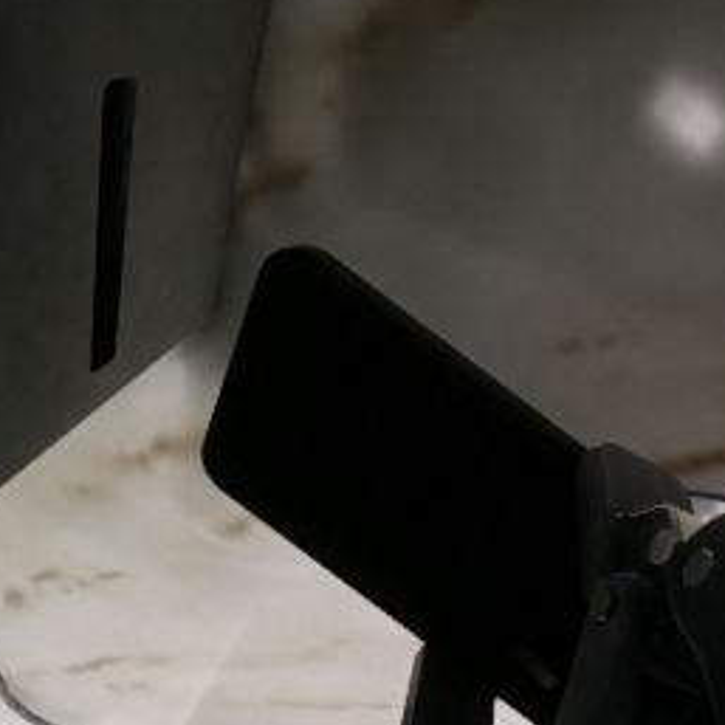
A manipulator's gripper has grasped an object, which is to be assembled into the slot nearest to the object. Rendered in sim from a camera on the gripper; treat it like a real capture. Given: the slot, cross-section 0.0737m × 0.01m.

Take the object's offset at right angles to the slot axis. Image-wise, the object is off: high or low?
Low

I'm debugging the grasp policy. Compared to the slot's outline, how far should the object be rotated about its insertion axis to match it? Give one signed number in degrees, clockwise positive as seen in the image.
-4°

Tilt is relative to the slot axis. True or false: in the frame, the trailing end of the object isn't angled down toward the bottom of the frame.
False

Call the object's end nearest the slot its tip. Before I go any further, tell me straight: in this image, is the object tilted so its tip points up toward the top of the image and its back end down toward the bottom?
Yes

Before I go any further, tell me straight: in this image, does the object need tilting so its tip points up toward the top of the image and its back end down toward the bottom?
No

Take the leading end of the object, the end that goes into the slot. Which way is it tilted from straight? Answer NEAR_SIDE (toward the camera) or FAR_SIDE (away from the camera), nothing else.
FAR_SIDE
